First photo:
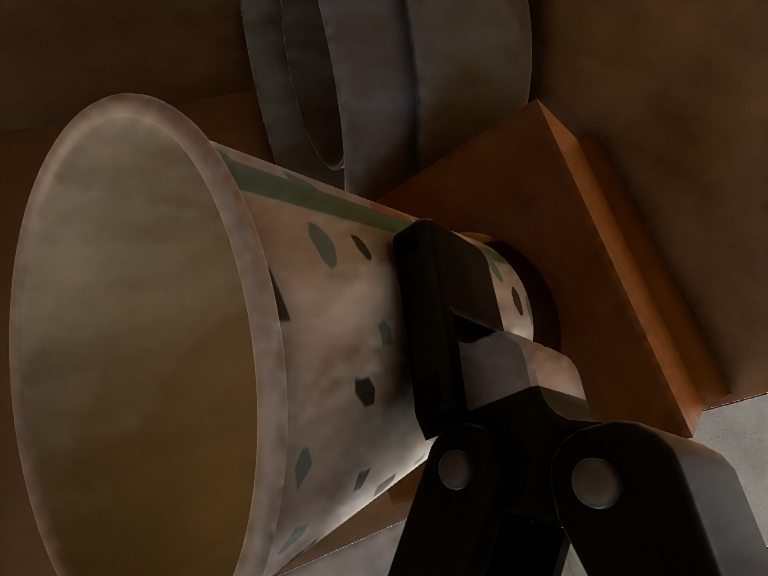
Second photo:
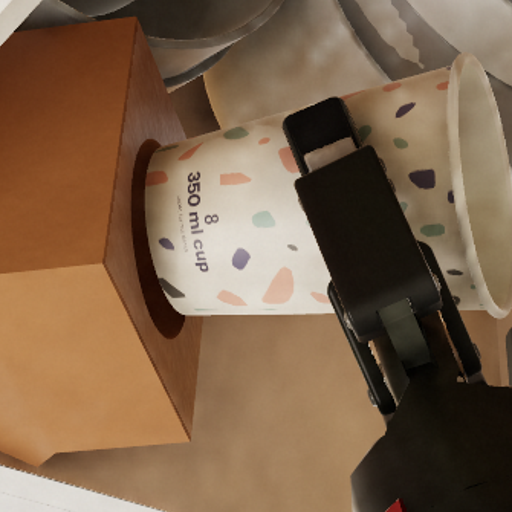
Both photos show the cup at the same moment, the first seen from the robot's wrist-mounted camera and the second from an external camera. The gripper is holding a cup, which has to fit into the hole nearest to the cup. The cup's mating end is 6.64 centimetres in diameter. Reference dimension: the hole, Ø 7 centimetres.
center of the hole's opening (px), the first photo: (457, 335)
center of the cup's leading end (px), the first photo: (448, 325)
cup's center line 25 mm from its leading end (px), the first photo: (404, 331)
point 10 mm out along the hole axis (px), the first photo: (443, 336)
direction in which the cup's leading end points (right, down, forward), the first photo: [0.62, -0.02, 0.79]
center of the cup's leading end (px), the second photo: (175, 230)
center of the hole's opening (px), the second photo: (161, 239)
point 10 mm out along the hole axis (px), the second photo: (189, 236)
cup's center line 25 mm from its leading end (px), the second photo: (244, 221)
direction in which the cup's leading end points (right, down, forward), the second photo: [-0.95, 0.12, 0.29]
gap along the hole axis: 5 mm
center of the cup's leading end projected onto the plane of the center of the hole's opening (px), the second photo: (163, 232)
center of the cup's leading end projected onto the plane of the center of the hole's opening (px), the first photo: (454, 325)

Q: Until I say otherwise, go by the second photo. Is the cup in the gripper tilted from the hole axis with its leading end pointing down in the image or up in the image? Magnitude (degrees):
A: 2 deg down

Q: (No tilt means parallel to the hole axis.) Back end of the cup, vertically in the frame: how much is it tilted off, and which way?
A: 2°, up

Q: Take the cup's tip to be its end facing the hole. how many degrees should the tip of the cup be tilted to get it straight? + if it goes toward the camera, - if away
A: +4°

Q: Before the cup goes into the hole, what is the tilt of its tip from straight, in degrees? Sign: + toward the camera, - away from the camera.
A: -4°

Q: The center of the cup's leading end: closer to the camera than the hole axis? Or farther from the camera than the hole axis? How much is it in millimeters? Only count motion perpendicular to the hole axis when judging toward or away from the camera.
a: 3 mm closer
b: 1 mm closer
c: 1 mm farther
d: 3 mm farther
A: d

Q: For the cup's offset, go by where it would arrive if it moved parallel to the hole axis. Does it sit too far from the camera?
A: Yes.

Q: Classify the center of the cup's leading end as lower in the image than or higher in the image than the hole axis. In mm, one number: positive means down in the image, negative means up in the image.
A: -2

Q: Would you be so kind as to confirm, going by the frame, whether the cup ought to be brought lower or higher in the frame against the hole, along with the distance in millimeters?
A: Lower, 2 mm
